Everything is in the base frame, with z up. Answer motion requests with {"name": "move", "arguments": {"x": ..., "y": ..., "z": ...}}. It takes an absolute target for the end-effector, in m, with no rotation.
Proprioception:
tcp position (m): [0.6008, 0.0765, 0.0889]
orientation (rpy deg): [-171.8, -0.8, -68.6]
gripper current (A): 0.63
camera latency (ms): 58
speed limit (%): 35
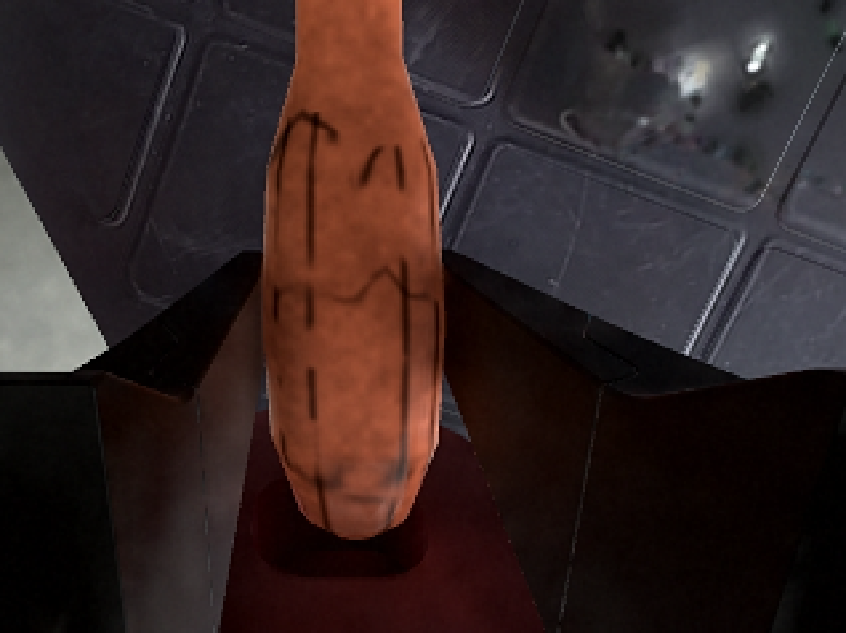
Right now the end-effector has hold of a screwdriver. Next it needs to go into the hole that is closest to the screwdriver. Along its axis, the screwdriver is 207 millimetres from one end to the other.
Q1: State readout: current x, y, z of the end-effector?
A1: [0.6008, 0.0765, 0.0889]

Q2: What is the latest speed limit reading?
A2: 35%

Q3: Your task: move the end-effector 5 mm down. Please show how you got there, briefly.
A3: Now at [0.6008, 0.0765, 0.0889]
Move by [0.0000, 0.0000, -0.0050]
x: 0.6008 + 0.0000 = 0.6008
y: 0.0765 + 0.0000 = 0.0765
z: 0.0889 - 0.0050 = 0.0839
So: {"name": "move", "arguments": {"x": 0.6008, "y": 0.0765, "z": 0.0839}}
